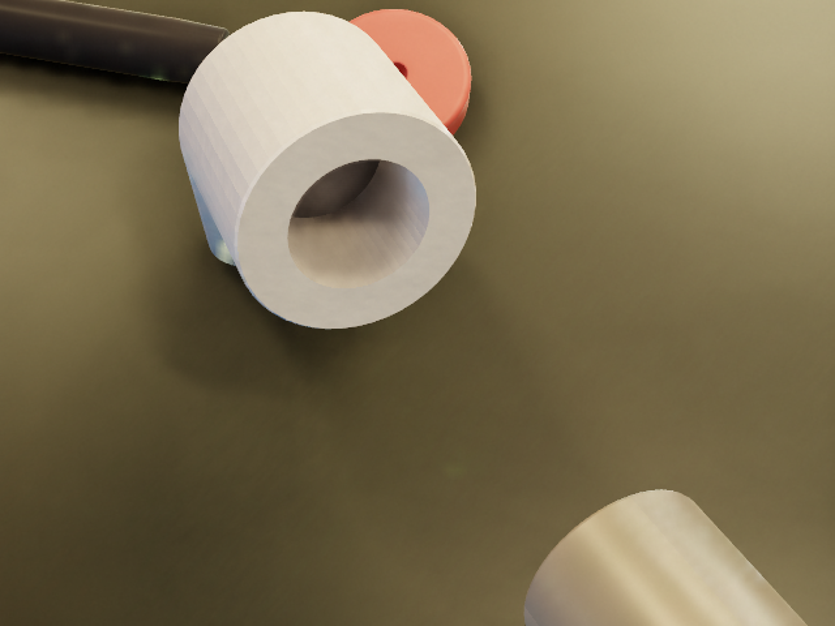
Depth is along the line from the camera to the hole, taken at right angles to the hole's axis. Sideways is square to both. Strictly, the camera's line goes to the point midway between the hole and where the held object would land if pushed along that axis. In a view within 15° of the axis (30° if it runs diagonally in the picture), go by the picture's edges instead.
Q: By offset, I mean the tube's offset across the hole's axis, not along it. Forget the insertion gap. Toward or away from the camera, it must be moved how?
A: Away from the camera
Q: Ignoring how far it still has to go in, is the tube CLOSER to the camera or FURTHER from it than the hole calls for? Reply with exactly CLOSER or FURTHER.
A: CLOSER
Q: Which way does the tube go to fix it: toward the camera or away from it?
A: Away from the camera, 17.6 mm.
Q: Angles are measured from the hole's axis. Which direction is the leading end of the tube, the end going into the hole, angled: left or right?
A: left
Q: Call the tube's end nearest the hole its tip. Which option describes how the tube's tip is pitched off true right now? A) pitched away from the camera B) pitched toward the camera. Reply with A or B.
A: B
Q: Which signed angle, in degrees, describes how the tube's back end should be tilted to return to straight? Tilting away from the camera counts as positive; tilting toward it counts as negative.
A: -3.3°
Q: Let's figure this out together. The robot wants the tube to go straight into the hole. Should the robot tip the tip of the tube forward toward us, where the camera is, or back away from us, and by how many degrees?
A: Back away from us, 3.3 degrees.
